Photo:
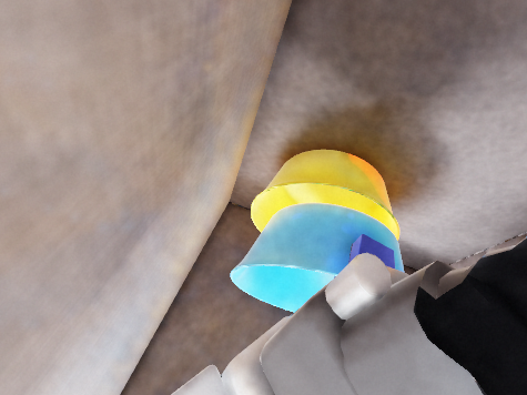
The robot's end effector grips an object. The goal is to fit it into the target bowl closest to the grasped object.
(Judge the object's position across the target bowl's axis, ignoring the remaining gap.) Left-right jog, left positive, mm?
8 mm

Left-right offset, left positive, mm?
-8 mm

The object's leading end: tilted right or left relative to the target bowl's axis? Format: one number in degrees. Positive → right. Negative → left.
3

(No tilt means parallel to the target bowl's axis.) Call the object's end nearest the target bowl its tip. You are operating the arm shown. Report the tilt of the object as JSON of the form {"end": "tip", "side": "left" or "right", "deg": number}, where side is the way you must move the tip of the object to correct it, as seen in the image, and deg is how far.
{"end": "tip", "side": "left", "deg": 3}

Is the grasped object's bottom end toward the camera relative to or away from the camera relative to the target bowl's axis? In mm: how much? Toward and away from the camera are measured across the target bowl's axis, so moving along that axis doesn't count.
Toward, 5 mm

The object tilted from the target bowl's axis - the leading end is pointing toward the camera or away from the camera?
Toward

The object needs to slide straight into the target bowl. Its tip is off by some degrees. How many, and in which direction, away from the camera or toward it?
4 degrees, toward the camera.

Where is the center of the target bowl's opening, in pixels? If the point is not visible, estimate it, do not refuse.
[323, 229]

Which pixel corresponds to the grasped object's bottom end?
[333, 235]

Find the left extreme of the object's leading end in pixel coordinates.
[274, 222]

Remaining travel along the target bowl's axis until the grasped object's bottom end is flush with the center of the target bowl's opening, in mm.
6 mm

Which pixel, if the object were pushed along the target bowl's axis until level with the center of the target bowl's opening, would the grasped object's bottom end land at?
[334, 228]
